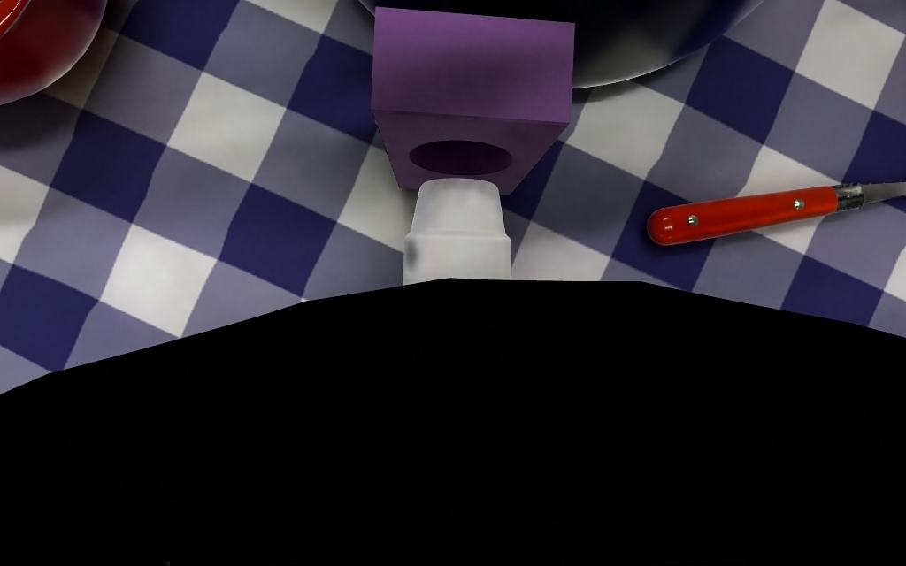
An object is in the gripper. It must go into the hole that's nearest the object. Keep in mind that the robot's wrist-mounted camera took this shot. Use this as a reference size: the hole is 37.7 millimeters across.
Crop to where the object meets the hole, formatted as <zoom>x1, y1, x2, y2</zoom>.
<zoom>360, 100, 550, 290</zoom>
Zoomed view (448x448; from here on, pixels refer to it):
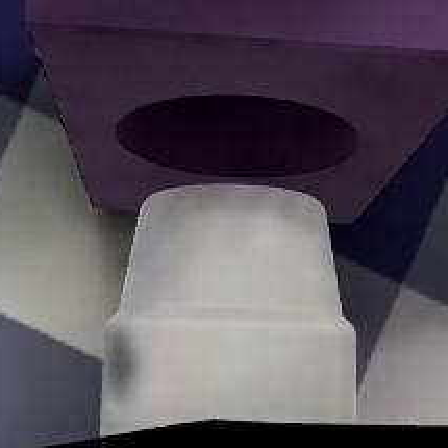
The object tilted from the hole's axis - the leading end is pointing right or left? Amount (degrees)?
Left, 1 degree
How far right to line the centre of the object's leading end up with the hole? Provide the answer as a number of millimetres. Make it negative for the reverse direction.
0
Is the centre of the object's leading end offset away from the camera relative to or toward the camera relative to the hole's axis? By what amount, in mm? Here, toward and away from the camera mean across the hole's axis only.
Away, 3 mm
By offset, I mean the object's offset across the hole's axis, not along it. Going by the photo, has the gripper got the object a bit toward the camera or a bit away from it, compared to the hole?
A bit away from the camera, 3 mm.
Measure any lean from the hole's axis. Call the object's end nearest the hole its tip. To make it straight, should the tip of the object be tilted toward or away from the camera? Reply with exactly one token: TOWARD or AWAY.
AWAY
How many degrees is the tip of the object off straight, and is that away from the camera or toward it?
5°, toward the camera
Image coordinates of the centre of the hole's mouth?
(237, 142)
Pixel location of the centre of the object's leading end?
(233, 196)
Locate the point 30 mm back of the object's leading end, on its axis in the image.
(228, 388)
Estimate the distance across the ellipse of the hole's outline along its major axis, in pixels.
246 px
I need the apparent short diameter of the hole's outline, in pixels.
83 px
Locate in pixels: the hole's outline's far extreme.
(235, 177)
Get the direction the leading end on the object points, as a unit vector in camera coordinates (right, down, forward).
[0.02, -1.00, -0.09]
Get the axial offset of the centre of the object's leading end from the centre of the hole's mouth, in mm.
8 mm
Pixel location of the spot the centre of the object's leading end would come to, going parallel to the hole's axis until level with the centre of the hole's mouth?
(235, 147)
